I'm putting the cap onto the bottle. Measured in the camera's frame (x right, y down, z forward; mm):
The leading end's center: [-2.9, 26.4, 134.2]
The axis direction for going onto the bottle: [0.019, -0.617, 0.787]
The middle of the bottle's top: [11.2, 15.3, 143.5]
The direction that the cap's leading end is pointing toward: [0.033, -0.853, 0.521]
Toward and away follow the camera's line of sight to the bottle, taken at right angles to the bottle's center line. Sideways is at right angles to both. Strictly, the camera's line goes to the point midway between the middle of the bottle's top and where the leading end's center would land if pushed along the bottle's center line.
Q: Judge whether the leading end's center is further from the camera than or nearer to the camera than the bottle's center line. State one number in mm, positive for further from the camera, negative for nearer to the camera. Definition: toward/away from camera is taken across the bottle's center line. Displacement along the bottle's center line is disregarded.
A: 3
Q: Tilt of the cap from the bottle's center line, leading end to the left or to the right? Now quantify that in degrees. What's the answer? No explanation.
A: right, 1°
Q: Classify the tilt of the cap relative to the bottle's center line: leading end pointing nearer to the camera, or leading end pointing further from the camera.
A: nearer
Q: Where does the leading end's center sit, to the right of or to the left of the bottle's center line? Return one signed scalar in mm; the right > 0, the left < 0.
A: -14
